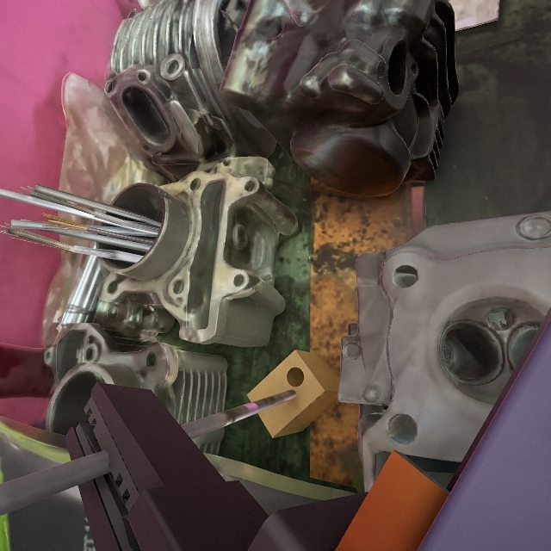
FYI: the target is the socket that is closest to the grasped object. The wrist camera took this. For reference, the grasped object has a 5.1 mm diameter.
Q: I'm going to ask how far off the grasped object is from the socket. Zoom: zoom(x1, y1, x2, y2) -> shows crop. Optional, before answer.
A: zoom(240, 340, 340, 440)
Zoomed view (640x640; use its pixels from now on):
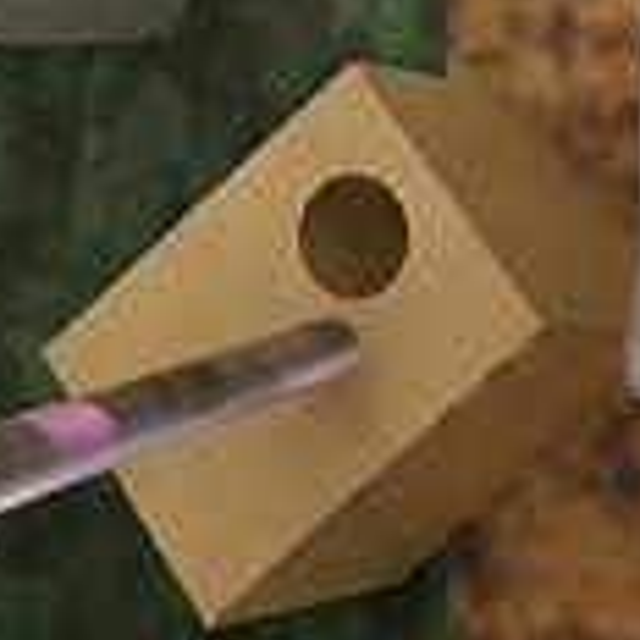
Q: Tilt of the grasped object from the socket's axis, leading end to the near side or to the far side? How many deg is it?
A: 8 degrees to the far side
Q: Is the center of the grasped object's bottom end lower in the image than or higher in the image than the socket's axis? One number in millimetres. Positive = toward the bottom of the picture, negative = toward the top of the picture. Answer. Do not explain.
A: 9
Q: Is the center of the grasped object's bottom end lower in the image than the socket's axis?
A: yes
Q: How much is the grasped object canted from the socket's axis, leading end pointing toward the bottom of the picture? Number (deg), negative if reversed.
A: -5
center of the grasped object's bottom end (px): [336, 345]
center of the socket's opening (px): [353, 236]
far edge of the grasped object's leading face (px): [309, 344]
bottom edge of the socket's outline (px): [353, 301]
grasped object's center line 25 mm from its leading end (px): [242, 379]
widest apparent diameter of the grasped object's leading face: 61 px
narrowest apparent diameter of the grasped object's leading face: 55 px
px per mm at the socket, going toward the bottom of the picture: 11.5
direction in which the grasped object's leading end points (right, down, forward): [0.34, 0.19, 0.92]
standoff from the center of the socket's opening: 2 mm
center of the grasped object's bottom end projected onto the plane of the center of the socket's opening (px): [347, 344]
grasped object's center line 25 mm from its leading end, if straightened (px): [200, 350]
